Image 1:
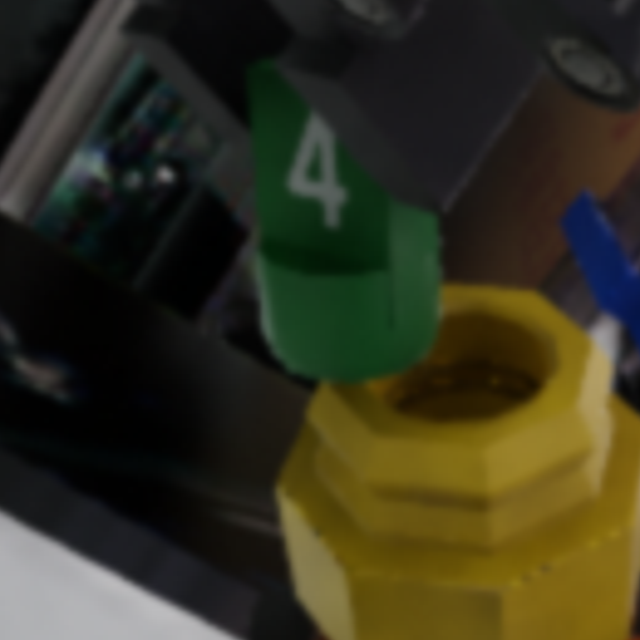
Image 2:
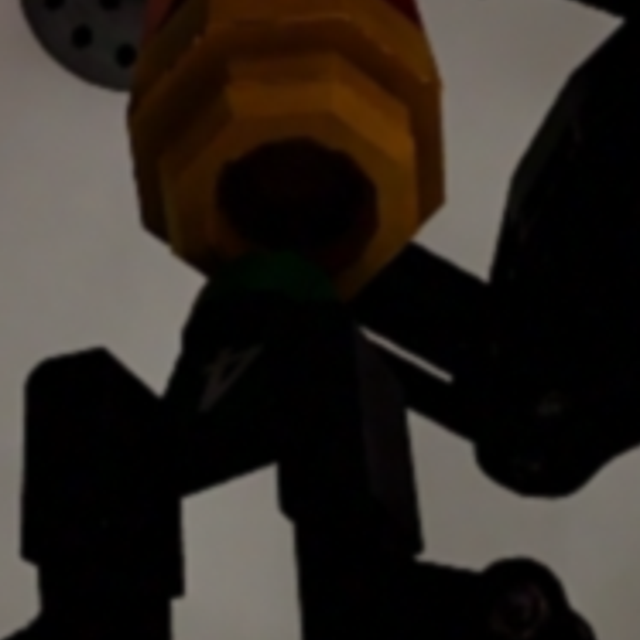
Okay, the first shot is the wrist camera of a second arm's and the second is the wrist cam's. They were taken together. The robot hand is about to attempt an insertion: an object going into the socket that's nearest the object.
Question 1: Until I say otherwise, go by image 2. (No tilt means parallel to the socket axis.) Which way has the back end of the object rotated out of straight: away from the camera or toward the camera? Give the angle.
Toward the camera, 7°
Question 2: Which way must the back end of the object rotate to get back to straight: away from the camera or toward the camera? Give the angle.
Away from the camera, 7°
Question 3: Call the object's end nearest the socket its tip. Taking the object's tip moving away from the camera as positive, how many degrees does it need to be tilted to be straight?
-7°
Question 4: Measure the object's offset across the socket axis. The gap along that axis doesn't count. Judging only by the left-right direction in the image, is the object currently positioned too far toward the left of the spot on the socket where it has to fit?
Yes
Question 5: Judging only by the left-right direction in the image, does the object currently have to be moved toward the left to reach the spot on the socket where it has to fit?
No
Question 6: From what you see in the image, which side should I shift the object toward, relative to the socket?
The right
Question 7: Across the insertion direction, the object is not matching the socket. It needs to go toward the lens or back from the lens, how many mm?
Toward the lens, 9.7 mm.
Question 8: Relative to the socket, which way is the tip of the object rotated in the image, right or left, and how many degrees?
Right, 9 degrees
